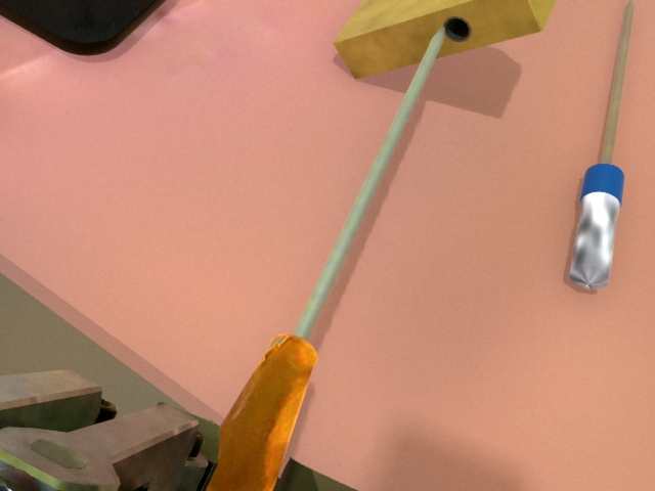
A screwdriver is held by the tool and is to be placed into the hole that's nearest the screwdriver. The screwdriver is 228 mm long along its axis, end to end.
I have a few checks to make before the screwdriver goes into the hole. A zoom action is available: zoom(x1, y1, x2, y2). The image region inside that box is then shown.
zoom(370, 0, 480, 110)
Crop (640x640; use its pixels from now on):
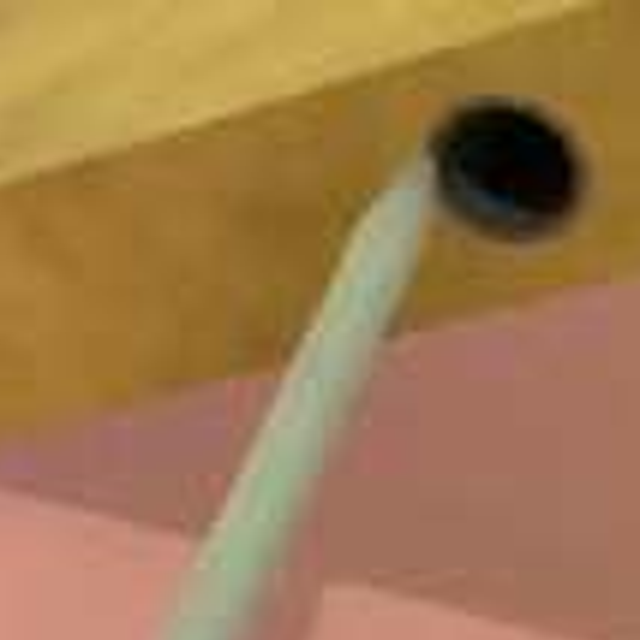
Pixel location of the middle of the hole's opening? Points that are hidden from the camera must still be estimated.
[506, 170]
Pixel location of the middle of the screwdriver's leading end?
[424, 167]
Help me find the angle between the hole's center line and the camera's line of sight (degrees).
38 degrees
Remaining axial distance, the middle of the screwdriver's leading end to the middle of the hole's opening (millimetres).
3.6 mm
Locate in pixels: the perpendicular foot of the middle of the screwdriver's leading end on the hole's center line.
[487, 203]
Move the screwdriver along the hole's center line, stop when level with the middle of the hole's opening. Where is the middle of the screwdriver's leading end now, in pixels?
[443, 135]
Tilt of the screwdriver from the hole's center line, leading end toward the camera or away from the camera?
away
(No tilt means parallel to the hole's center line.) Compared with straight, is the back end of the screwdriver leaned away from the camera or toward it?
Toward the camera
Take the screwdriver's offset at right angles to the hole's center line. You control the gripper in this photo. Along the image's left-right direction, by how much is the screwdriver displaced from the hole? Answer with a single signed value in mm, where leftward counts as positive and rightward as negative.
+4.5 mm
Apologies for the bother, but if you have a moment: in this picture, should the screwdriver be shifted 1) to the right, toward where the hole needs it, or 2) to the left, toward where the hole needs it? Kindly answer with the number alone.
1
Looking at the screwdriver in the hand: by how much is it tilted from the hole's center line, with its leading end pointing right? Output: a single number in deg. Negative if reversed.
-3
